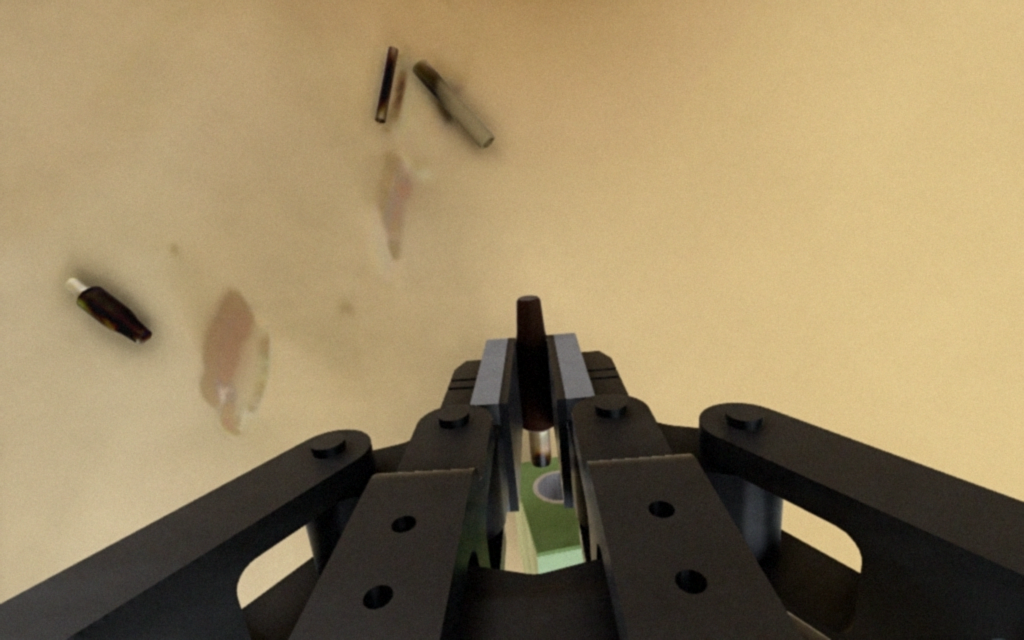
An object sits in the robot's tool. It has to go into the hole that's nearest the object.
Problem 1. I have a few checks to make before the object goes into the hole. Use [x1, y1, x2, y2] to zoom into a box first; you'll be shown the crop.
[440, 370, 650, 580]
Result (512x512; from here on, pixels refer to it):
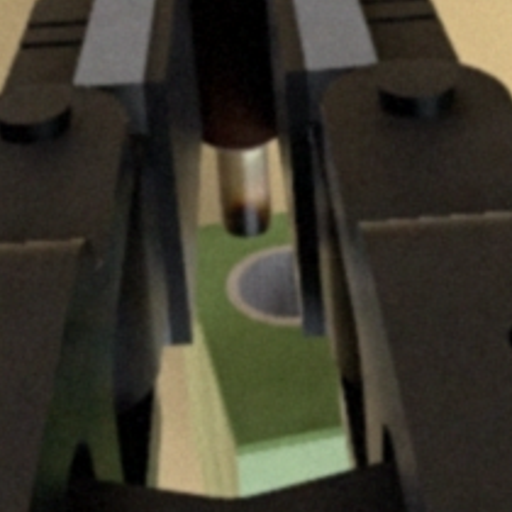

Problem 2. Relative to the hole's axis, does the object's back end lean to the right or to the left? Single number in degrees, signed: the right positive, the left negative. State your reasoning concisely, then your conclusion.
Leading end at [247, 224]
20 mm back along its center line: [232, 49]
If it were straight, that would be at [232, 49]
The difference has a component of 0.4 px to the right
At about 10.06 px/mm, that's 0.4 / 10.06 = 0.0 mm
Its back end leans asin(0.0 / 20) = 0° that way
Answer: 0

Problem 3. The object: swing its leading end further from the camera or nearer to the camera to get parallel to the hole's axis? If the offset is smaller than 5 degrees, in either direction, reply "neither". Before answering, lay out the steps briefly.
If it were straight, the object would be seen about 57° from end-on
It's seen about 57° from end-on
Its back end leans 57 - 57 = 0°
Answer: neither

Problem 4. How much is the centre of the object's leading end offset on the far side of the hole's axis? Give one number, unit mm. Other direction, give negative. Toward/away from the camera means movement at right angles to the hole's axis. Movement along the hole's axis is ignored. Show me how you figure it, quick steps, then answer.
Leading end at [247, 224], hole at [291, 283]
Gap along the axis ≈ 6.2 mm
Pushed straight in, it lands at [251, 275]
Its miss has a component of 10.4 px further from the camera
Scale that way ≈ 5.79 px/mm
Offset = 10.4 / 5.79 = 1.8 mm
Answer: 1.8

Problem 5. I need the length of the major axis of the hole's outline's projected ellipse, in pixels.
108

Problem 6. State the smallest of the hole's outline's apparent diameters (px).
66

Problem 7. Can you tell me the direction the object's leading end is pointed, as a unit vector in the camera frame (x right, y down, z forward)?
[0.09, 0.95, 0.30]

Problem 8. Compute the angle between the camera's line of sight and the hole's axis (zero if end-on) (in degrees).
54

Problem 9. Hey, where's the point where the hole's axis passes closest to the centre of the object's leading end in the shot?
[288, 231]
